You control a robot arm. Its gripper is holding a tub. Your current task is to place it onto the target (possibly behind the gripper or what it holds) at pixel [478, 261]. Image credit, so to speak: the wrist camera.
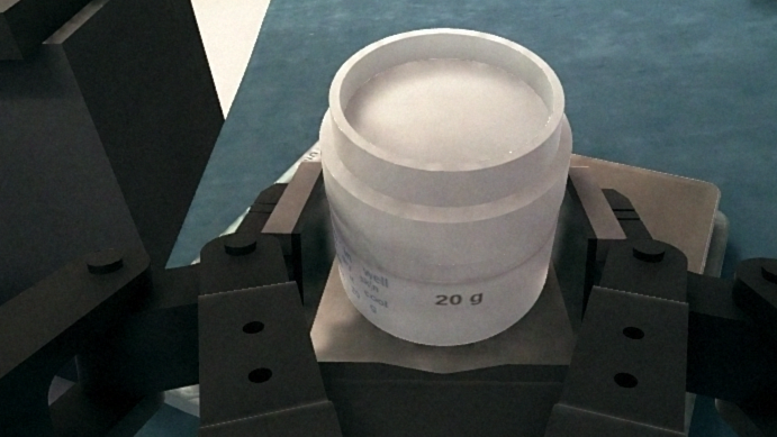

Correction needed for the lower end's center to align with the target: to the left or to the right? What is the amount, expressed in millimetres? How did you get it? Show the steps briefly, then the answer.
Lower end at [443, 259], target at [478, 261]
Gap along the axis ≈ 6.4 mm
Pushed straight on, it lands at [445, 279]
Its miss has a component of 34.1 px to the left
Scale that way ≈ 4.18 px/mm
Offset = 34.1 / 4.18 = 8.2 mm
=> 8.2 mm right
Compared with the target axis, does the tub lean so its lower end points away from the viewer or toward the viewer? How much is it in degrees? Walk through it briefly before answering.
Lower end at [443, 259]
30 mm back along its center line: [445, 164]
If it were straight, that would be at [433, 155]
The difference has a component of 9.2 px toward the viewer
At about 2.89 px/mm, that's 9.2 / 2.89 = 3.2 mm
Its rear end leans asin(3.2 / 30) = 6° that way, so its lower end points away from the viewer
=> 6° away
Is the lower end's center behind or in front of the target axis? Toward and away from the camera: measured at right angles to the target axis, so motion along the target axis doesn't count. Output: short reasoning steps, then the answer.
Lower end at [443, 259], target at [478, 261]
Gap along the axis ≈ 6.4 mm
Pushed straight on, it lands at [445, 279]
Its miss has a component of 15.2 px toward the viewer
Scale that way ≈ 3.05 px/mm
Offset = 15.2 / 3.05 = 5.0 mm
=> In front
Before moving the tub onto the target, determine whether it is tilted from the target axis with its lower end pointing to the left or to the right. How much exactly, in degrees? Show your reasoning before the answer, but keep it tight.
Lower end at [443, 259]
30 mm back along its center line: [445, 164]
If it were straight, that would be at [433, 155]
The difference has a component of 11.7 px to the right
At about 4.85 px/mm, that's 11.7 / 4.85 = 2.4 mm
Its rear end leans asin(2.4 / 30) = 5° that way, so its lower end points to the left
=> 5° left
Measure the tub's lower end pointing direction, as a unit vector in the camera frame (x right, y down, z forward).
[-0.03, 0.78, 0.63]
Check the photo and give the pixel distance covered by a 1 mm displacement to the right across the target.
4.1
